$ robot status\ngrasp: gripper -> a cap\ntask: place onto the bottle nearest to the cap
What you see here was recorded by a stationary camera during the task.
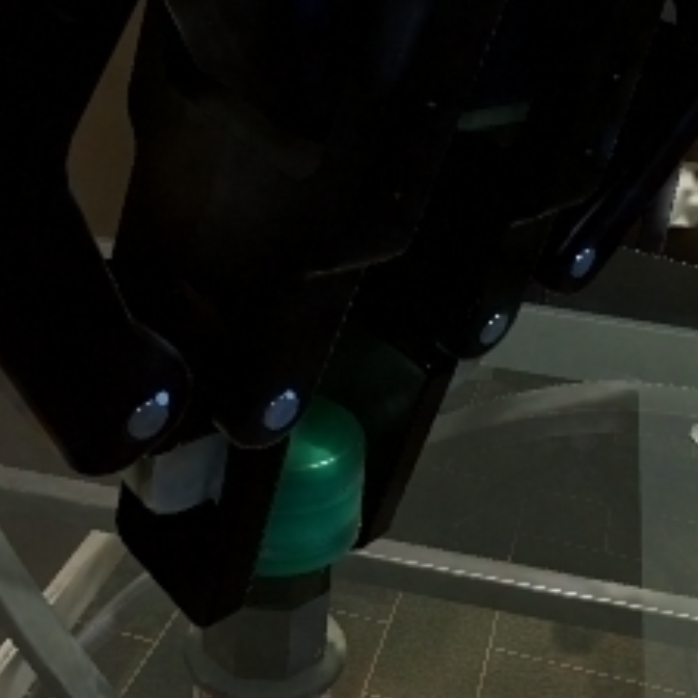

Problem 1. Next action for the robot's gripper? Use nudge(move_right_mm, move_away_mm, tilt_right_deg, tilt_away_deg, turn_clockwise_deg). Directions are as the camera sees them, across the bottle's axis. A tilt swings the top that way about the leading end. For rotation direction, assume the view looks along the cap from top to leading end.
nudge(-0.3, 1.7, 0, 0, 0)

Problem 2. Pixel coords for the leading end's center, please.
(273, 524)

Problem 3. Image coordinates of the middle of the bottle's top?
(268, 569)

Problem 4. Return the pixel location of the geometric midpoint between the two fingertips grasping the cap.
(262, 540)

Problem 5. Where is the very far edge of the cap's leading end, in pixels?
(275, 477)

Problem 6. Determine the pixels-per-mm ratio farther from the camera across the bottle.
3.9

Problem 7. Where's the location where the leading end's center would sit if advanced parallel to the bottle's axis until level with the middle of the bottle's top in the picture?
(270, 576)

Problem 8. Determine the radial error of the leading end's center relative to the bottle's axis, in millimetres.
2 mm
